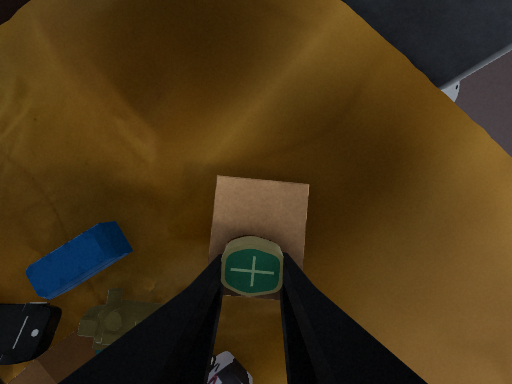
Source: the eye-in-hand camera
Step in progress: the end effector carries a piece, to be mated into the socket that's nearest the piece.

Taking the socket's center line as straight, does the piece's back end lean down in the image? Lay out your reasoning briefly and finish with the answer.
Leading end at (252, 258)
10 mm back along its center line: (252, 266)
If it were straight, that would be at (252, 264)
The difference has a component of 1.8 px down in the image
At about 2.07 px/mm, that's 1.8 / 2.07 = 0.9 mm
Its back end leans asin(0.9 / 10) = 5° that way, so its leading end points up in the image
=> Yes
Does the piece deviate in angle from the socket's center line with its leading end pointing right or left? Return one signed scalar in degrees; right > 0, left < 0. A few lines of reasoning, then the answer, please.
Leading end at (252, 258)
10 mm back along its center line: (252, 266)
If it were straight, that would be at (252, 264)
The difference has a component of 0.1 px left
At about 2.04 px/mm, that's 0.1 / 2.04 = 0.0 mm
Its back end leans asin(0.0 / 10) = 0° that way
=> 0
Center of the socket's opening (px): (251, 257)
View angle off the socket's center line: 14 degrees
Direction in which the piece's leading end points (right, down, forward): [-0.01, -0.03, 1.00]
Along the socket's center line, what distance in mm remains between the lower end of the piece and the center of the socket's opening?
Unclear from nearly end-on: probably 0 to 11 mm. A side view would settle it.
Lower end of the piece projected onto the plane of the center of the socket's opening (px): (252, 256)
